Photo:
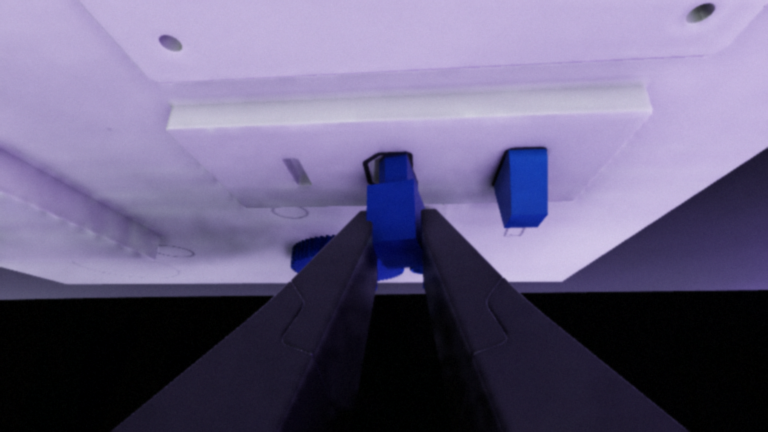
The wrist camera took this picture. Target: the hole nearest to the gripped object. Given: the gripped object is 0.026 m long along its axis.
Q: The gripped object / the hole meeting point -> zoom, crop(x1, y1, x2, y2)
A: crop(300, 110, 490, 300)
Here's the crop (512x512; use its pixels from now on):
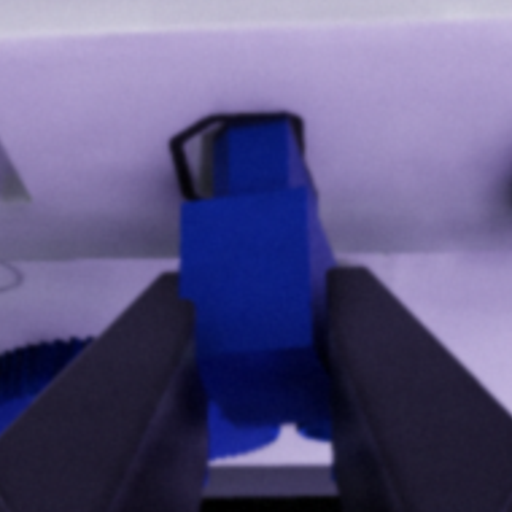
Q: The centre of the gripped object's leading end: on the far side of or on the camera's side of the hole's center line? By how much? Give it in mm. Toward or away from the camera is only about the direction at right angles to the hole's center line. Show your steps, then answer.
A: Leading end at (266, 160), hole at (239, 168)
Gap along the axis ≈ 0.7 mm
Pushed straight in, it lands at (266, 154)
Its miss has a component of 14.3 px towards the camera
Scale that way ≈ 4.54 px/mm
Offset = 14.3 / 4.54 = 3.1 mm
Answer: 3.1 mm to the camera's side
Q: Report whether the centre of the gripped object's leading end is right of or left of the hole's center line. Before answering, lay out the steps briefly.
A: Leading end at (266, 160), hole at (239, 168)
Gap along the axis ≈ 0.7 mm
Pushed straight in, it lands at (266, 154)
Its miss has a component of 26.6 px right
Scale that way ≈ 9.24 px/mm
Offset = 26.6 / 9.24 = 2.9 mm
Answer: Right
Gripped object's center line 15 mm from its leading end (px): (268, 287)
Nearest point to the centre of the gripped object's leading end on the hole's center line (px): (239, 174)
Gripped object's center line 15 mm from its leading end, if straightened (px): (266, 290)
